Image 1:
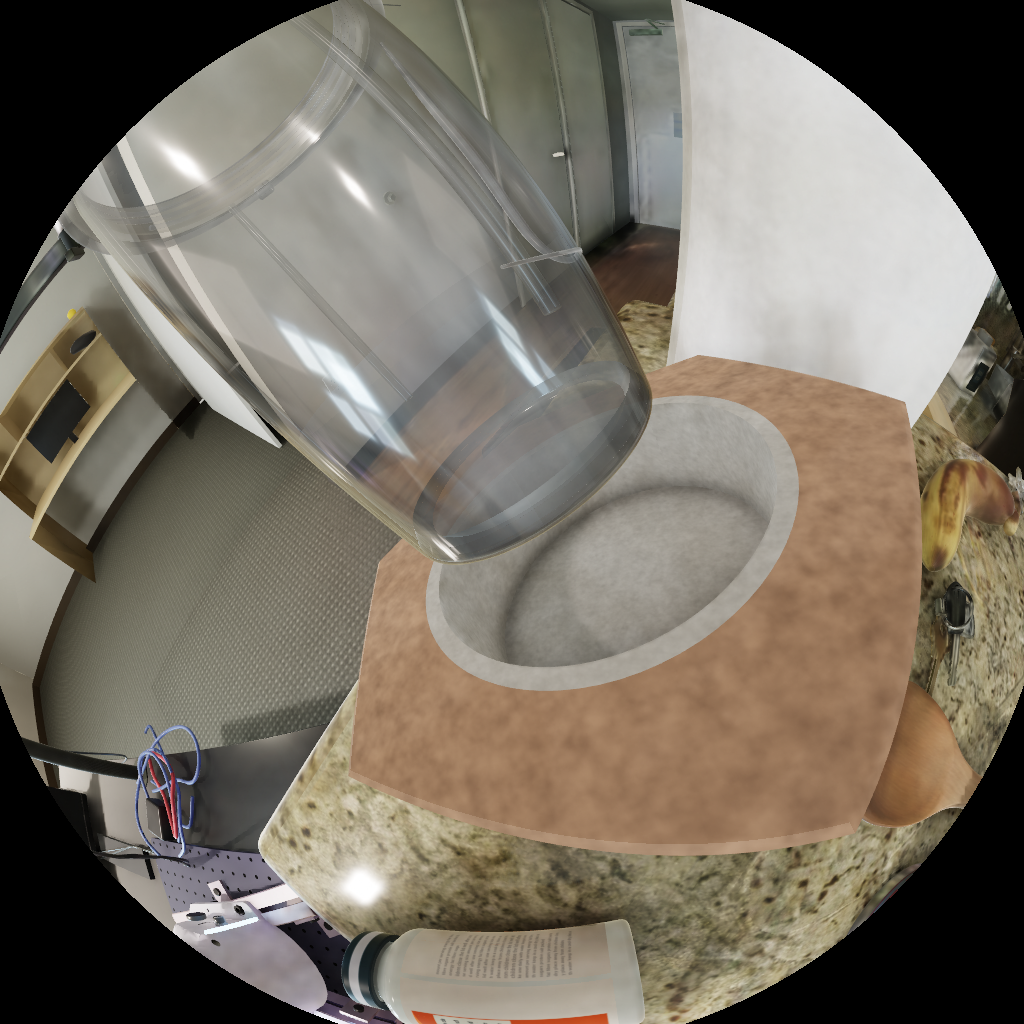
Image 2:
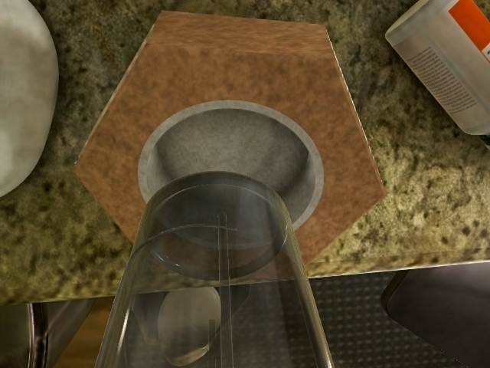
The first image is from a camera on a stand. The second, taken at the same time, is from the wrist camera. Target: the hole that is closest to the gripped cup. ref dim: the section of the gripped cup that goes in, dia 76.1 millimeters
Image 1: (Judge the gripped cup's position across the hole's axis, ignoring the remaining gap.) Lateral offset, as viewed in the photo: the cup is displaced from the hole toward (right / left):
Left
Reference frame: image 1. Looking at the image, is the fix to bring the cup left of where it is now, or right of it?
The fix is to bring it right.
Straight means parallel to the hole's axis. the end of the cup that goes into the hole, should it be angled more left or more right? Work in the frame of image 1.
left
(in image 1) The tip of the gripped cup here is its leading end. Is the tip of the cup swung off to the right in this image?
Yes.
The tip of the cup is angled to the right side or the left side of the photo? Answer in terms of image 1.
It is angled to the right side.
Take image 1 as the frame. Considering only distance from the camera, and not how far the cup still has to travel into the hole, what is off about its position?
It is too far from the camera
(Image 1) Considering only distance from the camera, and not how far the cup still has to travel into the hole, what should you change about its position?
Move it closer to the camera
